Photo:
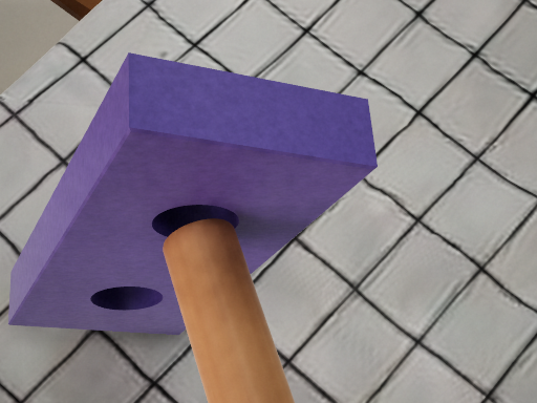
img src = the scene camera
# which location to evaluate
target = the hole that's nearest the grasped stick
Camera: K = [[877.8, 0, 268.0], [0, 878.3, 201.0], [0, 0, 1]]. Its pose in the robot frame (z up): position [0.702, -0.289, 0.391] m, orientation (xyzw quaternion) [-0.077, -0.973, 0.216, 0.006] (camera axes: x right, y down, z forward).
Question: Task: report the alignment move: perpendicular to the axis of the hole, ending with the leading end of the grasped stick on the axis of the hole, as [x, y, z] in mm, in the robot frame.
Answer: [0.6, 0.0, -0.1]

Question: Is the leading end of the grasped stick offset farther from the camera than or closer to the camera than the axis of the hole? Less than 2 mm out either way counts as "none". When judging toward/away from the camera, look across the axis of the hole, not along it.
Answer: none

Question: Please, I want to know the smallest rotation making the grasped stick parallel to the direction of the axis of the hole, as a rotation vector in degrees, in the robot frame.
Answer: [-4, 0, -14]

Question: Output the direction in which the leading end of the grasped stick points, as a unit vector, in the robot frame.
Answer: [0.16, -0.98, -0.07]

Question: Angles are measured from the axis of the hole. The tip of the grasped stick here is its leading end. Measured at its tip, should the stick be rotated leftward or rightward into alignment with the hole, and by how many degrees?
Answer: Rightward, 14°

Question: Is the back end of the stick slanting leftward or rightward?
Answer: It slants rightward.

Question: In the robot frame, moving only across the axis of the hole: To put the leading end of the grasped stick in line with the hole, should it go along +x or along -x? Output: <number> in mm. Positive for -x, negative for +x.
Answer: -0.6

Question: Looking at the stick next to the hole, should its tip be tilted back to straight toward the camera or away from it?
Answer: Its tip should be tilted back toward the camera.

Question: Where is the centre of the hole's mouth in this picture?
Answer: [195, 223]

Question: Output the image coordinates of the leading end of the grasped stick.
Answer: [198, 237]

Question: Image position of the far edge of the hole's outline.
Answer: [196, 240]

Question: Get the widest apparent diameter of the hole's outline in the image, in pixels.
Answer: 87

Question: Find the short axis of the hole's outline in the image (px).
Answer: 35

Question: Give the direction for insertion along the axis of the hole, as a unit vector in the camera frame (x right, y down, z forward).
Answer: [-0.07, -0.90, 0.42]

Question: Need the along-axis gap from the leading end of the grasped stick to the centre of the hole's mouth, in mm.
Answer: 5.2

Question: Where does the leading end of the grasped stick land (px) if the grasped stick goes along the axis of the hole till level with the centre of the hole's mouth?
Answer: [197, 222]

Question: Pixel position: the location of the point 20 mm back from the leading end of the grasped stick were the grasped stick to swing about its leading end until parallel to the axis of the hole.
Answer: [200, 295]
